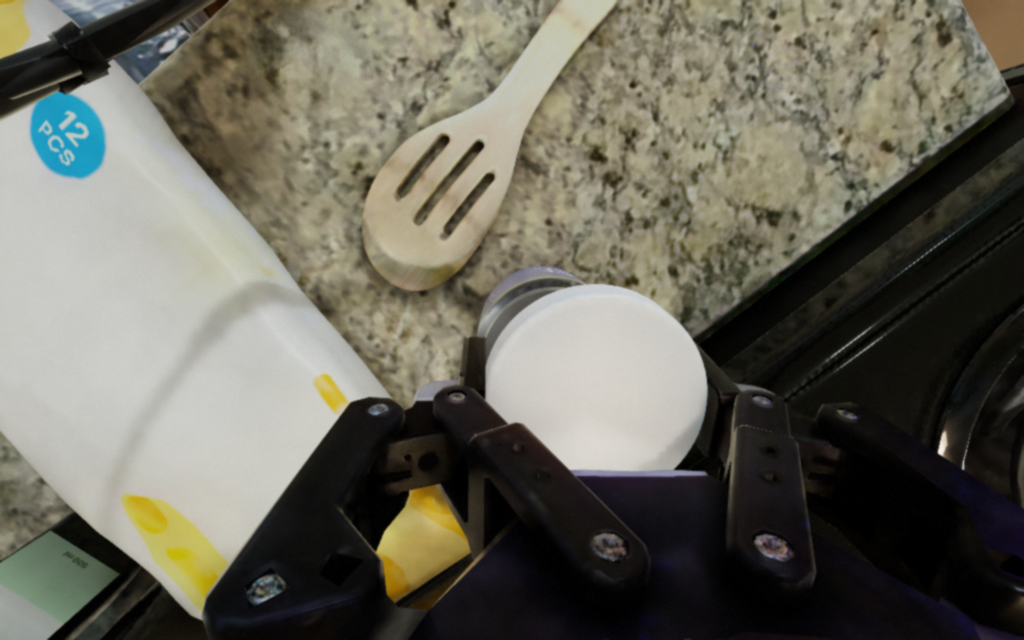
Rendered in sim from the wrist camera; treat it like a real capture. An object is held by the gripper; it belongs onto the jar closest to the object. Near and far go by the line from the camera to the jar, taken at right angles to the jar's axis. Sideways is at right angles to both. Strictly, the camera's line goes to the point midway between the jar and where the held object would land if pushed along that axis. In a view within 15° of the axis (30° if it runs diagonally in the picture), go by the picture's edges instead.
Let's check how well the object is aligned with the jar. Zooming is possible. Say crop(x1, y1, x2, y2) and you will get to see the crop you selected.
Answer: crop(360, 230, 750, 620)
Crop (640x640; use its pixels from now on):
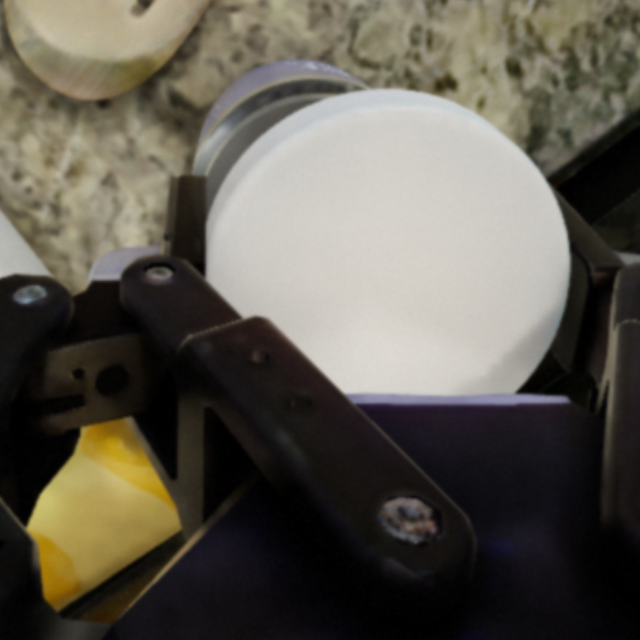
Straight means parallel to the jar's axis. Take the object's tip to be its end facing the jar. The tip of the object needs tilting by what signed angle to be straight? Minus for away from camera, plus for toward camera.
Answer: -5°
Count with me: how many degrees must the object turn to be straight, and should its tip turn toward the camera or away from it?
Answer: 5 degrees, away from the camera.
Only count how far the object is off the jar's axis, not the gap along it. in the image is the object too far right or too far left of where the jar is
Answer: too far right
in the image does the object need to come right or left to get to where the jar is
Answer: left
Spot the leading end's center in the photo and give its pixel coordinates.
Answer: (376, 262)
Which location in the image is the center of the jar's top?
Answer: (322, 223)
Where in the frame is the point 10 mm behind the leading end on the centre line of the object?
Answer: (389, 285)
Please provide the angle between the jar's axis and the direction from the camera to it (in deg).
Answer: 17
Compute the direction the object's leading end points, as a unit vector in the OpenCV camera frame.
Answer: [-0.06, -0.26, 0.96]
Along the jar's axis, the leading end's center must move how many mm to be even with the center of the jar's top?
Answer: 37 mm
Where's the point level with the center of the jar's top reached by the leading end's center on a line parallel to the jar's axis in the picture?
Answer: (345, 211)
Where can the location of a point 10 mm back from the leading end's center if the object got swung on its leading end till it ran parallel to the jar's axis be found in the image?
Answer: (387, 281)
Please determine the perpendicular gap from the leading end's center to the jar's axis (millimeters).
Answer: 6
